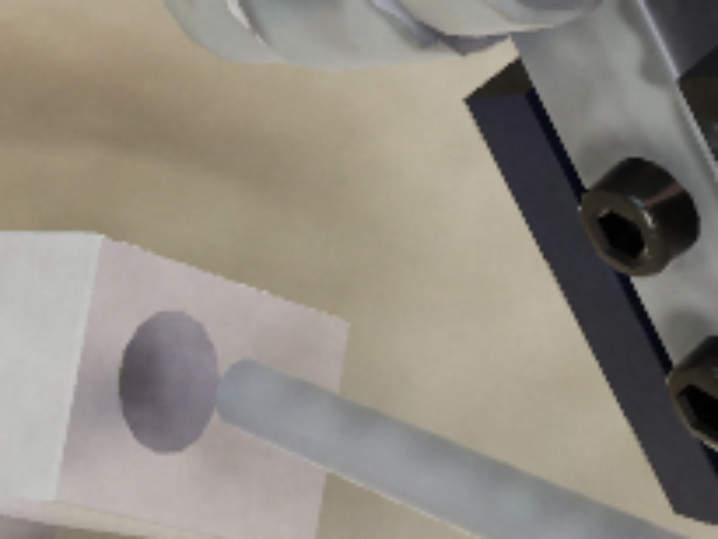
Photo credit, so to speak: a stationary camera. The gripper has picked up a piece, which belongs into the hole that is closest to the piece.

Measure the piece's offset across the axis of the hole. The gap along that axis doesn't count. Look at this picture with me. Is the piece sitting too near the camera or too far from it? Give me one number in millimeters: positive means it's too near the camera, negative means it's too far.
-5.2 mm
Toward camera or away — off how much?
5.2 mm away from the camera.
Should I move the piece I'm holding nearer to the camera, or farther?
I should move it nearer.
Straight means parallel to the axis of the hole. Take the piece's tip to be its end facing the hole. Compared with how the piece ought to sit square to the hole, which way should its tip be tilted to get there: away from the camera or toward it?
Toward it
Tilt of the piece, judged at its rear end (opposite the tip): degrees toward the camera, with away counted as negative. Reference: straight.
6°
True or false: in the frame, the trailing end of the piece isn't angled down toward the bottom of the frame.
False
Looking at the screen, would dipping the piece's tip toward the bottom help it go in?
Yes
